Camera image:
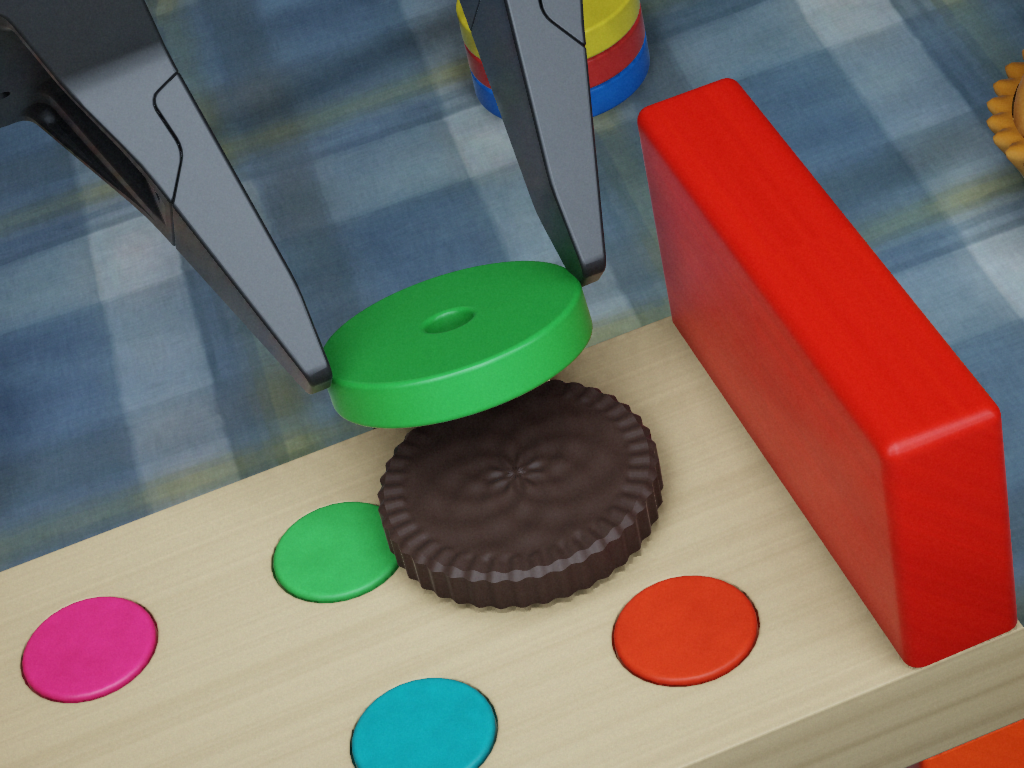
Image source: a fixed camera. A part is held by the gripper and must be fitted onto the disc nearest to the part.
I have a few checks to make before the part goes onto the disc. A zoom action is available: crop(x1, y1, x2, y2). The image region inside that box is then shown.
crop(140, 40, 760, 660)
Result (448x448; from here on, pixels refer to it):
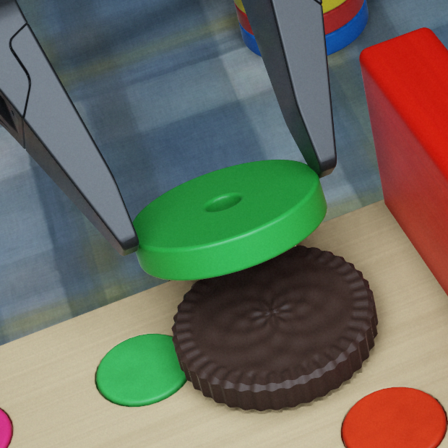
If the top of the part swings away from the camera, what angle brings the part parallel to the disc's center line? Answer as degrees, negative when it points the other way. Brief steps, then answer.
Bottom at [233, 233]
10 mm back along its center line: [219, 193]
If it were straight, that would be at [224, 199]
The difference has a component of 9.1 px farther from the camera
At about 2.91 px/mm, that's 9.1 / 2.91 = 3.1 mm
Its top leans asin(3.1 / 10) = 18° that way, so its bottom points closer to the camera
So: -18
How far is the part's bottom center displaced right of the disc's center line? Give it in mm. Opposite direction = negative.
-3.8
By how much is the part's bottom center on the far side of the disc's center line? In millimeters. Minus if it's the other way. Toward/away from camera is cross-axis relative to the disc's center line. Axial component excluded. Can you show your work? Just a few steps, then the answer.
Bottom at [233, 233], disc at [270, 310]
Gap along the axis ≈ 16.0 mm
Pushed straight on, it lands at [246, 286]
Its miss has a component of 28.6 px farther from the camera
Scale that way ≈ 3.02 px/mm
Offset = 28.6 / 3.02 = 9.5 mm
So: 9.5
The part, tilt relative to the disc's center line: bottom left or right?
right
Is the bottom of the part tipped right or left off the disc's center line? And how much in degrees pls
right, 4°
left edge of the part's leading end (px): [139, 263]
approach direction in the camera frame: [0.18, 0.74, 0.65]
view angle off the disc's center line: 47°
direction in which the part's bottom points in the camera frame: [0.28, 0.88, 0.38]
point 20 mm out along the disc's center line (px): [253, 243]
